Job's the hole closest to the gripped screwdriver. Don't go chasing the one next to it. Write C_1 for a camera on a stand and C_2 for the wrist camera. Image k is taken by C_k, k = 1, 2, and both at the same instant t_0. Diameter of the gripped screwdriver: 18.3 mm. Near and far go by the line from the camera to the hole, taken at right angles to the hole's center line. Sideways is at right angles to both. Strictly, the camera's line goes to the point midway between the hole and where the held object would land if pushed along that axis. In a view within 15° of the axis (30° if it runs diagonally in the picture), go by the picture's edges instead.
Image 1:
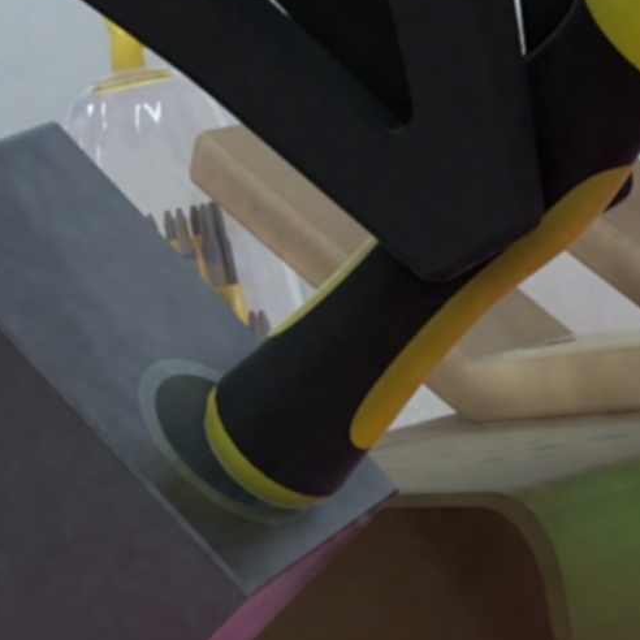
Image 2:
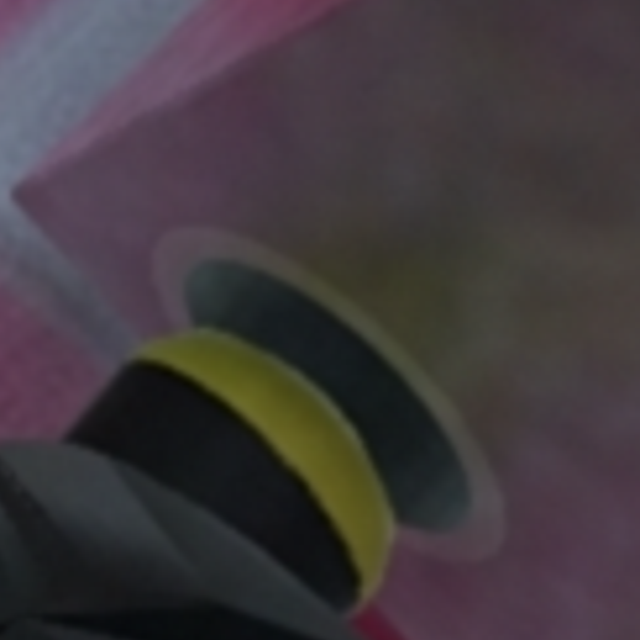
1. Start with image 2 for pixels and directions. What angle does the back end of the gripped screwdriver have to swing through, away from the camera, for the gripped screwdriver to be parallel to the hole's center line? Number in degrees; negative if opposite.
+1

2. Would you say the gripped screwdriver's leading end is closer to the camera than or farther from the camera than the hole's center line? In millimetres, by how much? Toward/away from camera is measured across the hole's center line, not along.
4.0 mm farther

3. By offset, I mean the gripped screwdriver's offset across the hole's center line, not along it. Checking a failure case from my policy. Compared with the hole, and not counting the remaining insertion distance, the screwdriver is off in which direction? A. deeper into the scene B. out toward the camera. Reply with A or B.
A

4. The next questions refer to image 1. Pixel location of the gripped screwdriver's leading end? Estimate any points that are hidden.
(256, 460)

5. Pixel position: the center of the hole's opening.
(226, 440)

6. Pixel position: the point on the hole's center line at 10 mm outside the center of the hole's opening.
(278, 383)

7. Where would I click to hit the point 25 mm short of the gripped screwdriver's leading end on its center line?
(387, 318)

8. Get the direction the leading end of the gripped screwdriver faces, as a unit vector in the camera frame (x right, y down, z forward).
[-0.57, 0.57, 0.59]

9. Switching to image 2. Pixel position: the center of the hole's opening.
(324, 399)

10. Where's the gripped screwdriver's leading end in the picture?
(303, 425)

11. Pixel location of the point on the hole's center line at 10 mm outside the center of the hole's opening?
(202, 534)

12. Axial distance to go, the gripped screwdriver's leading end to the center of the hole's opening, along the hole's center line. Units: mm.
0.4 mm

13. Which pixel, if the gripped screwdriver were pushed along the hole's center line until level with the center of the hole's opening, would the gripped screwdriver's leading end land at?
(308, 420)

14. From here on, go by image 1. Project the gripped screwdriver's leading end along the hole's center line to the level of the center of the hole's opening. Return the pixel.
(253, 462)

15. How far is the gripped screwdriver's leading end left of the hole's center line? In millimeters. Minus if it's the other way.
-4.0
